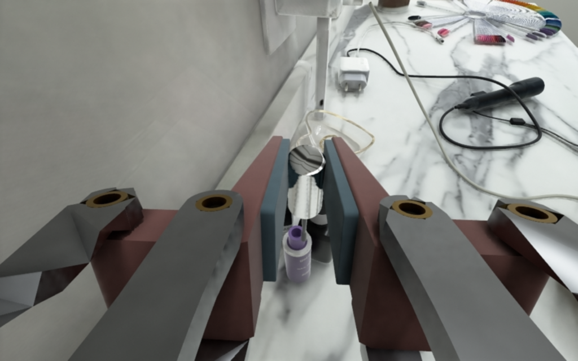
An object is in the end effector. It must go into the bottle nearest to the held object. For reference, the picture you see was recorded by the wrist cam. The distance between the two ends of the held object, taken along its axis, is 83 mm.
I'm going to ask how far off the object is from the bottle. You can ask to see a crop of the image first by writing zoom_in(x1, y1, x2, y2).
zoom_in(250, 200, 350, 300)
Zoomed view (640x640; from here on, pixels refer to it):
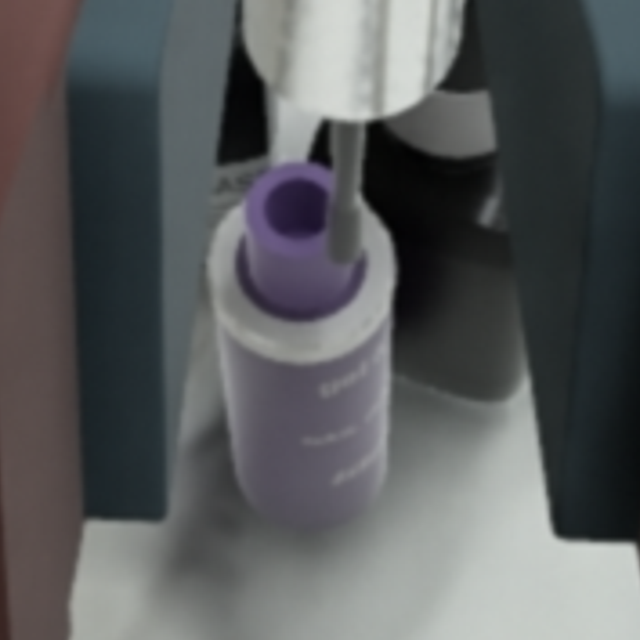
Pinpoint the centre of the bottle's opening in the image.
[298, 208]
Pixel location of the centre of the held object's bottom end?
[344, 246]
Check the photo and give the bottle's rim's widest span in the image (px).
71 px
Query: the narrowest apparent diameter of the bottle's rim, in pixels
61 px
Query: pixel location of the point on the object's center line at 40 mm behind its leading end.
[350, 68]
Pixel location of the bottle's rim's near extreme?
[299, 239]
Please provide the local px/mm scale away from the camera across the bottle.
8.6
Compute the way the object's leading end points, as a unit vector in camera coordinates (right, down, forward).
[0.04, 0.54, 0.84]
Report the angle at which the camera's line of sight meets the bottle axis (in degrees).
31°
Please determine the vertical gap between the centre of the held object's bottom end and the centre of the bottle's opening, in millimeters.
1.7 mm
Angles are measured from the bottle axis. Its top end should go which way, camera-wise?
Away from the camera.
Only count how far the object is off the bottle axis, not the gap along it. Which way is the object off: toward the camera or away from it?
Toward the camera, 5.4 mm.
